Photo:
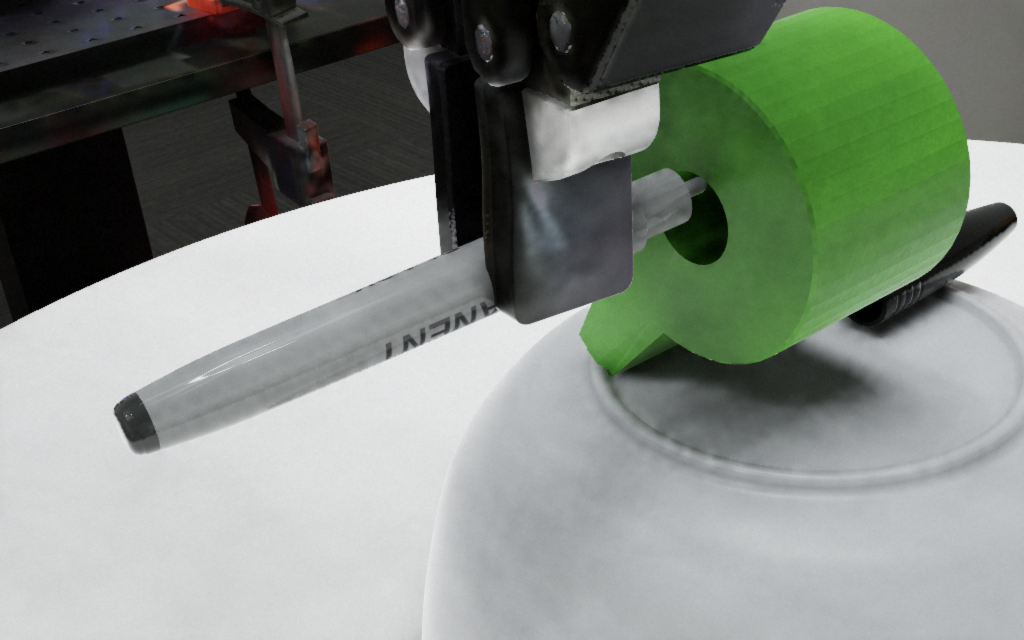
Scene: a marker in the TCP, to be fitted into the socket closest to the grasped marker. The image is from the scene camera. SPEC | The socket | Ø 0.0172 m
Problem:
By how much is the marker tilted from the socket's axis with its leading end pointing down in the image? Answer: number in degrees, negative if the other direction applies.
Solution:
0
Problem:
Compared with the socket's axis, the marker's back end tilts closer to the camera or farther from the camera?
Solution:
Farther
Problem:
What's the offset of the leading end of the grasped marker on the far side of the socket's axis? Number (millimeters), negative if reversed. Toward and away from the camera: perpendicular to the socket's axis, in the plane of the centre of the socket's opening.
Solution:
-7.7
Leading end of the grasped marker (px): (705, 182)
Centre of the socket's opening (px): (691, 218)
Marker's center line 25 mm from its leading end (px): (583, 234)
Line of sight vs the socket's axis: 50°
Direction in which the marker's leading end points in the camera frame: [0.84, -0.38, 0.39]
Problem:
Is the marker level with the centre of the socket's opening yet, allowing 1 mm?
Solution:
Yes
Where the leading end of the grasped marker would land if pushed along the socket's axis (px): (708, 180)
